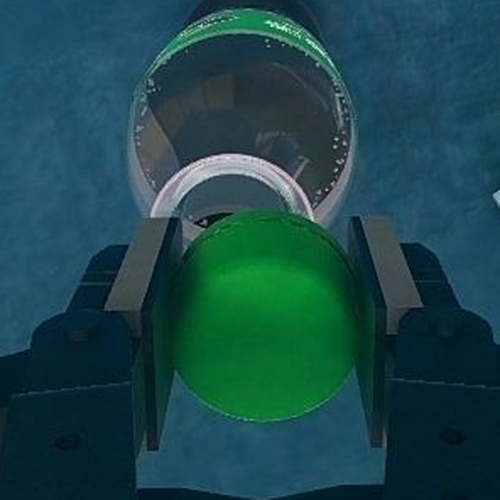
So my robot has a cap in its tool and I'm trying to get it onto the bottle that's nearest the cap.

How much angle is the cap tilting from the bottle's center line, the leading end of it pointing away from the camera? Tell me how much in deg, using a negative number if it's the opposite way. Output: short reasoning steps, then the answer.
Leading end at (264, 289)
10 mm back along its center line: (265, 322)
If it were straight, that would be at (264, 316)
The difference has a component of 5.5 px away from the camera
At about 5.7 px/mm, that's 5.5 / 5.7 = 1.0 mm
Its rear end leans asin(1.0 / 10) = 6° that way, so its leading end points towards the camera
Final answer: -6

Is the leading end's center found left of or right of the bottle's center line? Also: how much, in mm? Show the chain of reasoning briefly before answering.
Leading end at (264, 289), bottle at (228, 269)
Gap along the axis ≈ 8.5 mm
Pushed straight on, it lands at (265, 268)
Its miss has a component of 36.4 px right
Scale that way ≈ 5.55 px/mm
Offset = 36.4 / 5.55 = 6.6 mm
Final answer: 6.6 mm right
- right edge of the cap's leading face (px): (353, 293)
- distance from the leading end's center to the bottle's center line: 6.6 mm
